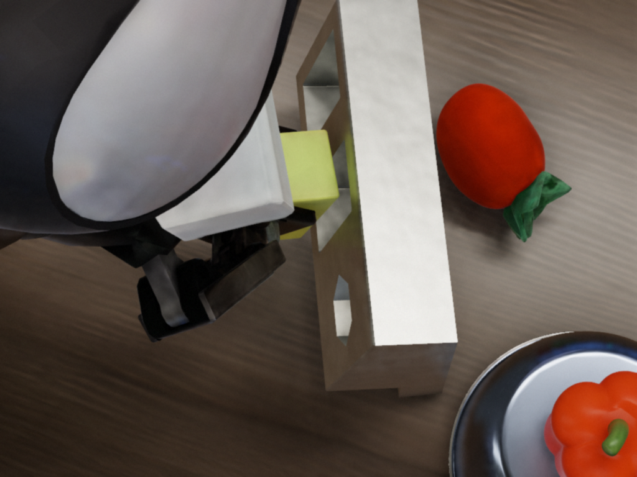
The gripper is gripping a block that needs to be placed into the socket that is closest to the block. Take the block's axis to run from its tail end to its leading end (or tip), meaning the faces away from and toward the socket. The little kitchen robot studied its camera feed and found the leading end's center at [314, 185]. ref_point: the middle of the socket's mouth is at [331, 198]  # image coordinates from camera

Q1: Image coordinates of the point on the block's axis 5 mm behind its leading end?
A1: [303, 186]
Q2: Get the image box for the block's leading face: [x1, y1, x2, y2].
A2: [290, 128, 340, 238]
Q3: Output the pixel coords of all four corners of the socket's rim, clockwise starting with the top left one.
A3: [344, 138], [351, 210], [319, 253], [312, 186]
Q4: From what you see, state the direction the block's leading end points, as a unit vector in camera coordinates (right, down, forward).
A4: [0.95, -0.10, 0.30]
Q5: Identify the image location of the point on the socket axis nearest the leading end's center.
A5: [319, 198]
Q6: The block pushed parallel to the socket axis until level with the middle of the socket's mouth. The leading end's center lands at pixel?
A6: [326, 185]
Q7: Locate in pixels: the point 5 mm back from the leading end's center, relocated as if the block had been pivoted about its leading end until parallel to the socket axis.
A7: [303, 185]
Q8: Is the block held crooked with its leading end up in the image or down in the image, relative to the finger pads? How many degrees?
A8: down, 1°
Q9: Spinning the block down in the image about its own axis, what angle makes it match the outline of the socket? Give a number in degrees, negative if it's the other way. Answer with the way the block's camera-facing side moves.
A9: -1
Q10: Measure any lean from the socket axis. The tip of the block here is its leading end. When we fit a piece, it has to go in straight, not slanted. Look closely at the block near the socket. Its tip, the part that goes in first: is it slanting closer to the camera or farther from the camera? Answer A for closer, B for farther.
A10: B
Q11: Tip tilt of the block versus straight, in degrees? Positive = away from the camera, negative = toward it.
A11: +4°
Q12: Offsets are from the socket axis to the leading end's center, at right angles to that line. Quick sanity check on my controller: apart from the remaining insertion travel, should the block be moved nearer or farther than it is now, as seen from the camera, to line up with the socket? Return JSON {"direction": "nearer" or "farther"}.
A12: {"direction": "nearer"}
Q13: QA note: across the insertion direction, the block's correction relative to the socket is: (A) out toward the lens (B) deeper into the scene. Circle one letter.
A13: A
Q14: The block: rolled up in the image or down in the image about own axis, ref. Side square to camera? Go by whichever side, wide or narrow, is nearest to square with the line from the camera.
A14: up
